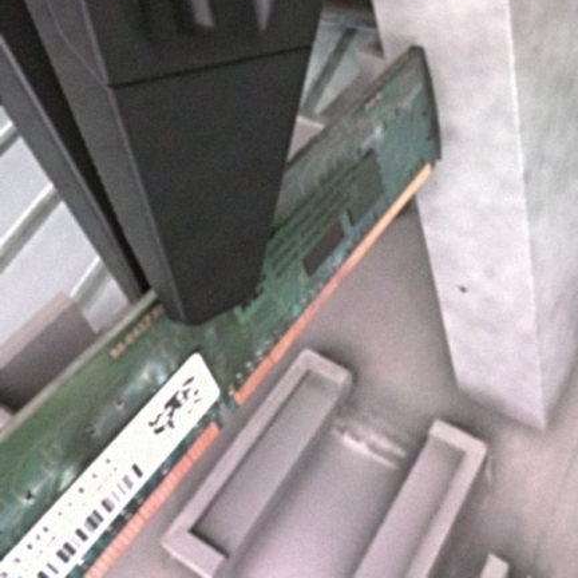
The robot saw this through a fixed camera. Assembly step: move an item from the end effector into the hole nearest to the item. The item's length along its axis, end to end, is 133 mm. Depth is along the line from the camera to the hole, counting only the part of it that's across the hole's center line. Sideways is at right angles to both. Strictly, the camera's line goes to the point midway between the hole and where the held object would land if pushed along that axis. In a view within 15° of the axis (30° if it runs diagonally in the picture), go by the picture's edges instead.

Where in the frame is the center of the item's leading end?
[425, 107]

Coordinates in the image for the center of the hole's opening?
[429, 106]

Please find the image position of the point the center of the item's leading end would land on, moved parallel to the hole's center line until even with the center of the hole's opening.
[431, 100]

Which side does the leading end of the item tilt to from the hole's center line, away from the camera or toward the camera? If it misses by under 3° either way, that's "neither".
neither

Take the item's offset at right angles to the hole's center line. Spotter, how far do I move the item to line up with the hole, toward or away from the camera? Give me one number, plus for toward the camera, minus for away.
-2.2 mm

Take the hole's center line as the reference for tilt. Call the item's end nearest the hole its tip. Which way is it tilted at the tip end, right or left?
right
